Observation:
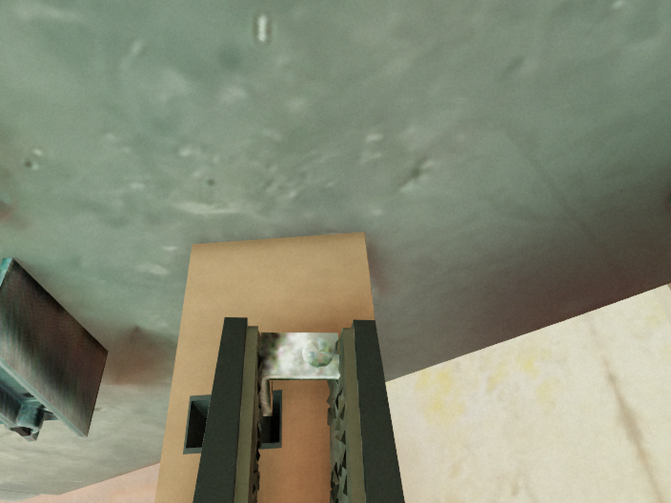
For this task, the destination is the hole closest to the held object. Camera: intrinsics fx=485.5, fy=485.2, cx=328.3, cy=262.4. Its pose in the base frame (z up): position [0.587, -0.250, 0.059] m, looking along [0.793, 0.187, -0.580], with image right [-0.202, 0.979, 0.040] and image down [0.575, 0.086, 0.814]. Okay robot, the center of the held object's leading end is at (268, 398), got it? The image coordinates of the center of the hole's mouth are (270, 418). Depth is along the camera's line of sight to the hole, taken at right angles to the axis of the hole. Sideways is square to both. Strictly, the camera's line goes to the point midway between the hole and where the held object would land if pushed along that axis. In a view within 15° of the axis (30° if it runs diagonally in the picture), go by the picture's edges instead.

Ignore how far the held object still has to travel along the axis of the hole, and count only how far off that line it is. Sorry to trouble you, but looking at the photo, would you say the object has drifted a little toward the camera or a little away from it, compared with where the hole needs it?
toward

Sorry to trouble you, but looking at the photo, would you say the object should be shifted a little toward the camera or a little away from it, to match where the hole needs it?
away

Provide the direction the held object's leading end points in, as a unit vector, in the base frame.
[0.99, 0.13, 0.02]

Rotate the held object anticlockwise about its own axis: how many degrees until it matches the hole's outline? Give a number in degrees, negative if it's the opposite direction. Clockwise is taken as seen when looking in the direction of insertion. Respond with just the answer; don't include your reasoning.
1

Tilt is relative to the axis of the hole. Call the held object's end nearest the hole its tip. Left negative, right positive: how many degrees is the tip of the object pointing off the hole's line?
-7°

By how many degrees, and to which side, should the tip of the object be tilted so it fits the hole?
7° to the right

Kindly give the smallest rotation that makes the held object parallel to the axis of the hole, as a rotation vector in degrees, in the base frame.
[0, 1, 7]

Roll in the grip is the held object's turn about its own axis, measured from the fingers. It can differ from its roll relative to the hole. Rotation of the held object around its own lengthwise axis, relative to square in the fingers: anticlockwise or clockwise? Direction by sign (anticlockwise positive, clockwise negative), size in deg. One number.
0

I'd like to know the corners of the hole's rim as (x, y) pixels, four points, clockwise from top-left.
(262, 396), (280, 395), (279, 442), (260, 443)

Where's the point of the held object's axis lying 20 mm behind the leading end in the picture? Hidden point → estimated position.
(265, 358)

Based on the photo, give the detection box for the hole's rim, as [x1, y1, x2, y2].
[260, 395, 280, 443]

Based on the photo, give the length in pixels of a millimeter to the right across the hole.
4.2

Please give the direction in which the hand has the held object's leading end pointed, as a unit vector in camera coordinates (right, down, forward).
[-0.07, 0.60, 0.80]

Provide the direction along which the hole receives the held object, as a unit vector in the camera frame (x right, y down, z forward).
[0.05, 0.58, 0.81]

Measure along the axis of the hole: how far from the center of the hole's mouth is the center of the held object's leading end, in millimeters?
14.3 mm

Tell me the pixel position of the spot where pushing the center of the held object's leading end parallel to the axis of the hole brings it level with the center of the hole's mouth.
(277, 418)

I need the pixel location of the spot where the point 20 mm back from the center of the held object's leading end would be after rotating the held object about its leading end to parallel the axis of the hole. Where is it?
(251, 361)
